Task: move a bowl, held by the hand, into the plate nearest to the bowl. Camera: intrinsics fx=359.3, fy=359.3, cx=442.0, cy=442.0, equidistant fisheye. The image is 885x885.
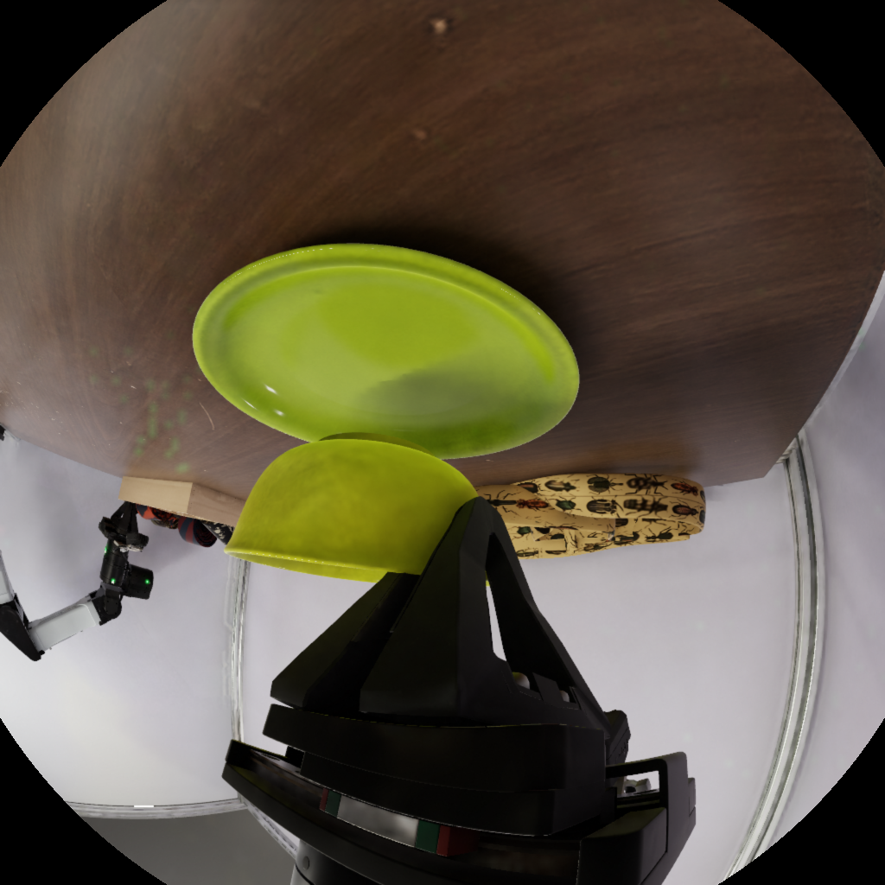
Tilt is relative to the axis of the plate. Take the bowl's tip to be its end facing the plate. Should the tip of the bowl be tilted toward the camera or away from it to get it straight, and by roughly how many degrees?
Toward the camera, 5°

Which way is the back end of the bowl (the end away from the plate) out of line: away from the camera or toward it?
Toward it

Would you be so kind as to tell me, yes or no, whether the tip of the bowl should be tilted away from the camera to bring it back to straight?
No

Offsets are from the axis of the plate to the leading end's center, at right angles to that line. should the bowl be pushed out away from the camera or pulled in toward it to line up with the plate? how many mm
pulled in toward the camera, 24.2 mm

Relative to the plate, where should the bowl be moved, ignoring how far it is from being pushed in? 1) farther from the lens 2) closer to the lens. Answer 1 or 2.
2

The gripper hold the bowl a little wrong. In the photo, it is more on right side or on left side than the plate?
Right side
